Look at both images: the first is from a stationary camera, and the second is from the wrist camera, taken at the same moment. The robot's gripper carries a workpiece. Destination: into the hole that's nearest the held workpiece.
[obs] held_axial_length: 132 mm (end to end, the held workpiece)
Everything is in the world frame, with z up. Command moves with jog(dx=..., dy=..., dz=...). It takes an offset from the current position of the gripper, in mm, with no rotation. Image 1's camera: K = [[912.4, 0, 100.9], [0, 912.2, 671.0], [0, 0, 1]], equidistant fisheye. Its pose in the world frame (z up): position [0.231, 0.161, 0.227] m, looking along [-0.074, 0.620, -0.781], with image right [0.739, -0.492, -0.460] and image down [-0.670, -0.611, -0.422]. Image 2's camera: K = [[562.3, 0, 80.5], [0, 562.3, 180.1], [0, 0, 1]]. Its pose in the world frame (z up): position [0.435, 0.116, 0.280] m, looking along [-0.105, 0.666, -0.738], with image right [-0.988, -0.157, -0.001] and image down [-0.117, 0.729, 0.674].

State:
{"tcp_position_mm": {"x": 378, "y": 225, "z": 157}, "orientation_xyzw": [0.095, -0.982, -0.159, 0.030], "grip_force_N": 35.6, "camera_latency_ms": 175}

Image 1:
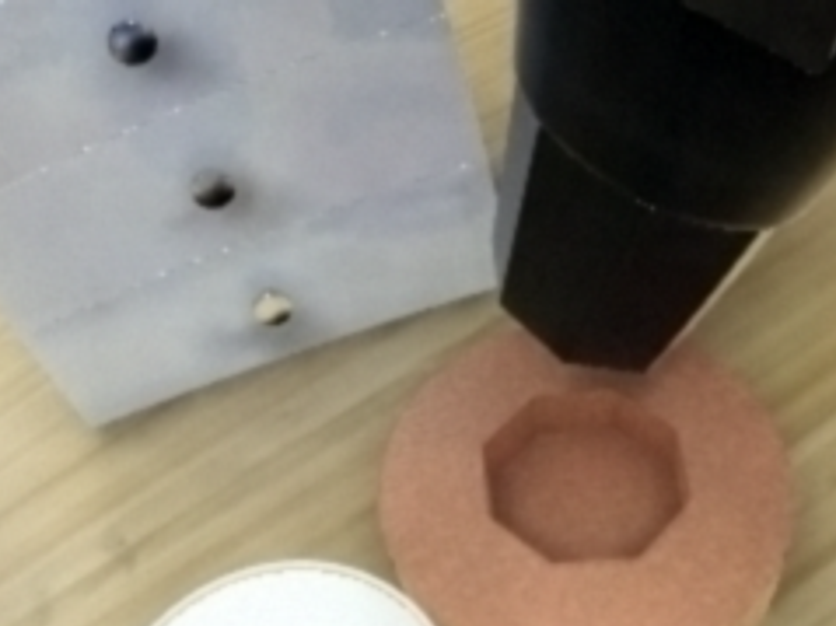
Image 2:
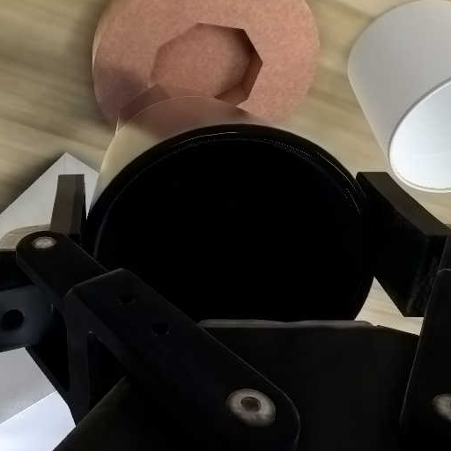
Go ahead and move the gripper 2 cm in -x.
jog(dx=-20, dy=0, dz=0)

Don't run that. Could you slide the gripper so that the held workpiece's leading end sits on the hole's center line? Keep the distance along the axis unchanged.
jog(dx=-22, dy=-11, dz=0)
